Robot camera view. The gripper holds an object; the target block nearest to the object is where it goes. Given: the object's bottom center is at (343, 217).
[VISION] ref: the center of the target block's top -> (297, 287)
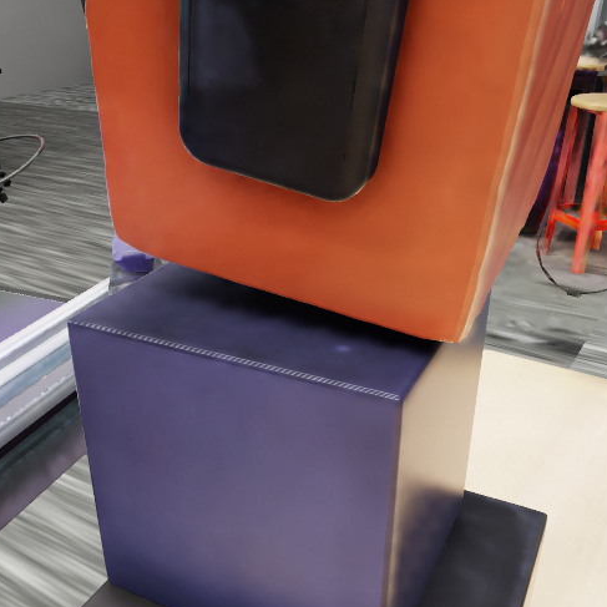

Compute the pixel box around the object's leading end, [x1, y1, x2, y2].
[111, 131, 542, 355]
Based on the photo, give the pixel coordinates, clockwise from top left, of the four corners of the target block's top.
(64, 318), (238, 222), (496, 260), (398, 398)
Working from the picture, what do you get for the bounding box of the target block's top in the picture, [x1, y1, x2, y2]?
[64, 222, 496, 398]
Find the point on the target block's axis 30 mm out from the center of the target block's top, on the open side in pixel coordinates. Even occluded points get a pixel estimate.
(298, 78)
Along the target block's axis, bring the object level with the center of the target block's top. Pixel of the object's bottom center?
(341, 272)
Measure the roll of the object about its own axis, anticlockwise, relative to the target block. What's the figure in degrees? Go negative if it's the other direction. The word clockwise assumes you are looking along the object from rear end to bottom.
+1
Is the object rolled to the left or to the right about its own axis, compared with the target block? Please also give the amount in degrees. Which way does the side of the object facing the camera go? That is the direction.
1 degree right
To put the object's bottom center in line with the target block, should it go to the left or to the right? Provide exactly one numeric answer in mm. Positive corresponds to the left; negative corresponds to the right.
+6.8
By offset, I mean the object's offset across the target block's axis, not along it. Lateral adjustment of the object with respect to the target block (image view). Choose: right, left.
Left
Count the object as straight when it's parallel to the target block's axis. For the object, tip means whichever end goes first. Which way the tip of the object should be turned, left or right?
It should be turned to the right.
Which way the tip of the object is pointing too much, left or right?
It points too much to the left.
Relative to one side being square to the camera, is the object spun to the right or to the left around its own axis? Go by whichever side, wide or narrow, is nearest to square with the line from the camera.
Left
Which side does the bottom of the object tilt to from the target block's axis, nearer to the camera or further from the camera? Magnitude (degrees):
11 degrees further
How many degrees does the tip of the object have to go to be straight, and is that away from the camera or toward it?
11°, toward the camera
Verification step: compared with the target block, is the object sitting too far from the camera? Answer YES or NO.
YES
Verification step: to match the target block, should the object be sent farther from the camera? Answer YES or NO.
NO
